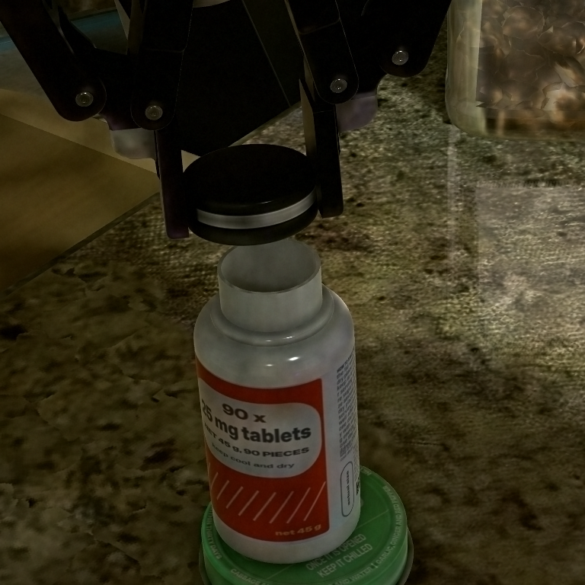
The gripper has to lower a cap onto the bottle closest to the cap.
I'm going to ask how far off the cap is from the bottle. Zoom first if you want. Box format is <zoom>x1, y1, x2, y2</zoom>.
<zoom>110, 120, 360, 370</zoom>
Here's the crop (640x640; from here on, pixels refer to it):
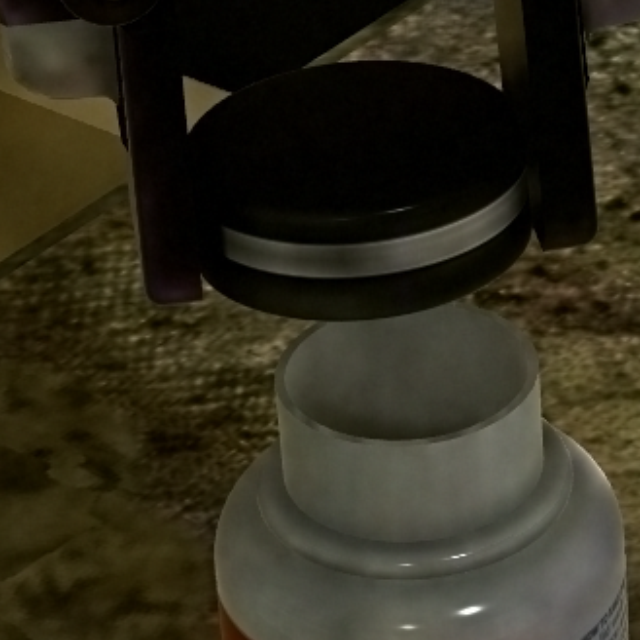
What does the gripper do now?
Tilt the cap's rear end 4° toward the camera, pivoting on its leading end. Move the cap 3.9 mm right and 2.3 mm toward the camera. Then push it straight on.
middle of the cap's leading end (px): [363, 240]
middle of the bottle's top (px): [406, 369]
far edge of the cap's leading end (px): [357, 163]
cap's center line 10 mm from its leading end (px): [355, 164]
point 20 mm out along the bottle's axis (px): [395, 226]
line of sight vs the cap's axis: 62°
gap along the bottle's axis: 17.1 mm
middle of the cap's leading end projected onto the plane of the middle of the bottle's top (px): [373, 361]
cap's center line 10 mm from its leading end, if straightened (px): [356, 166]
